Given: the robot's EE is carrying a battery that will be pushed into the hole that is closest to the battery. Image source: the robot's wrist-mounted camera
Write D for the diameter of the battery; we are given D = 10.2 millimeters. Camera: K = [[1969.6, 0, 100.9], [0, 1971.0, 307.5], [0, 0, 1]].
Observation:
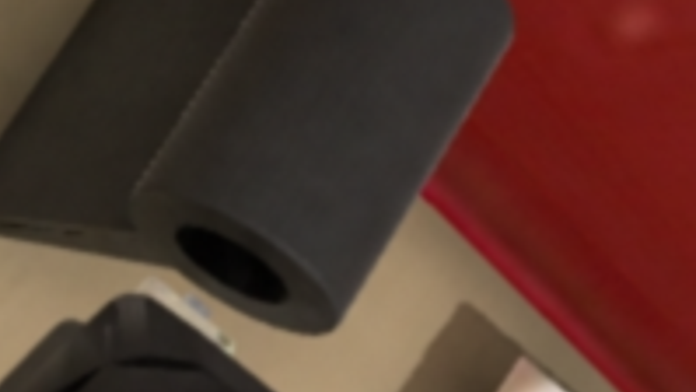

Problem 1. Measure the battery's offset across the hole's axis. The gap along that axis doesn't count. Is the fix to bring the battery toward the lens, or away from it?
Toward the lens, 3 mm.
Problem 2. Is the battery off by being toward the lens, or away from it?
Away from the lens, 3 mm.
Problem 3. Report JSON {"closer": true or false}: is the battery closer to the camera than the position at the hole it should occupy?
{"closer": false}
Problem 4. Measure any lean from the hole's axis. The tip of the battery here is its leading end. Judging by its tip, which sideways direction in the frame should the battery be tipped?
Left
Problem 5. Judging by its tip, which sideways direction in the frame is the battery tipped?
Right
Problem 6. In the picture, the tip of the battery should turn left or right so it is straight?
left
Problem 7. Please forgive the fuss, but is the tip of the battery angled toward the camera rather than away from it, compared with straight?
Yes
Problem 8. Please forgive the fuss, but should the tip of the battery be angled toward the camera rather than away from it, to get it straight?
No
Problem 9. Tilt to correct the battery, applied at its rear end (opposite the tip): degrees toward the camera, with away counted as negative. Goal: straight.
18°
